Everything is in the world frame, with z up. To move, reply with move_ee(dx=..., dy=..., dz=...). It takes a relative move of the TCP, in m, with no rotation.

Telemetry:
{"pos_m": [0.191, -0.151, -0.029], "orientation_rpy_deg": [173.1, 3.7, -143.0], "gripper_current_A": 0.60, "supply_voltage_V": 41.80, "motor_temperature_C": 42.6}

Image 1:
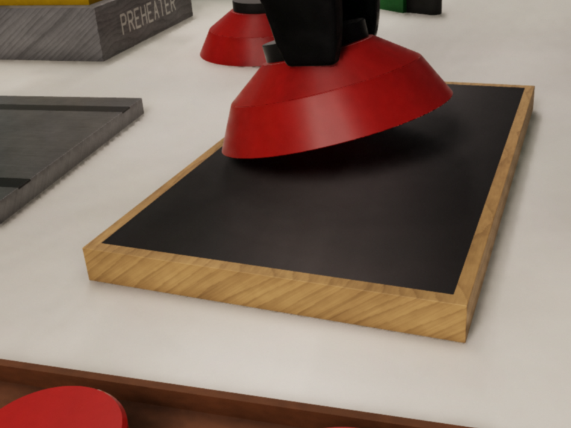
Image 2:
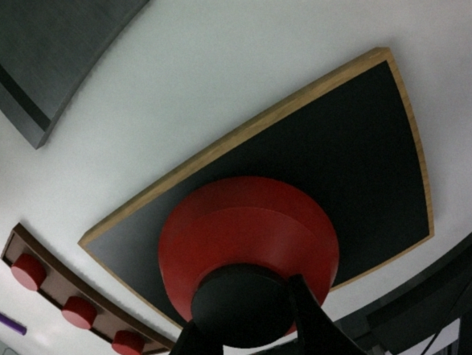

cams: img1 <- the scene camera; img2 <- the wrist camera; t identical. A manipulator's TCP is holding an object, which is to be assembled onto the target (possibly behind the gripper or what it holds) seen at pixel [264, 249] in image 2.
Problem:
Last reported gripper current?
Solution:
0.60 A
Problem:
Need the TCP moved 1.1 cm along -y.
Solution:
move_ee(dx=0.000, dy=-0.011, dz=0.000)
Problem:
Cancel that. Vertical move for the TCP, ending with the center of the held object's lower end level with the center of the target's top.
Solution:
move_ee(dx=0.000, dy=0.000, dz=-0.017)
